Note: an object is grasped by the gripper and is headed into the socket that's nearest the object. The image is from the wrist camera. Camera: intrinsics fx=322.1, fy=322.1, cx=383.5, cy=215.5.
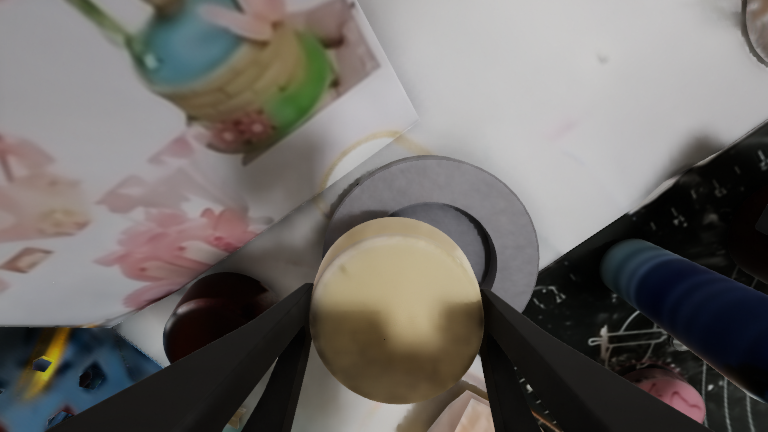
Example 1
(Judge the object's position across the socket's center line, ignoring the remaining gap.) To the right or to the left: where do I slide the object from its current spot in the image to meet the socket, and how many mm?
To the right, 16.6 mm
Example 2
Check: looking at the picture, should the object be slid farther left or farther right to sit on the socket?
Farther right
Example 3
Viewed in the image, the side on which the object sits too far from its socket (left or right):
Left
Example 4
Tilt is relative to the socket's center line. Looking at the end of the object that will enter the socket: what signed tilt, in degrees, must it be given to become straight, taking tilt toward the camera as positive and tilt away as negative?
10°
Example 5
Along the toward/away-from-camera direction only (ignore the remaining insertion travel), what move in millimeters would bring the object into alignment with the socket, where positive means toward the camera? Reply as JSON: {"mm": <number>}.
{"mm": -3.1}
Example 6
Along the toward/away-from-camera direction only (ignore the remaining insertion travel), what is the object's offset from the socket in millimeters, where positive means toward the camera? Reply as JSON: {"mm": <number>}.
{"mm": 3.1}
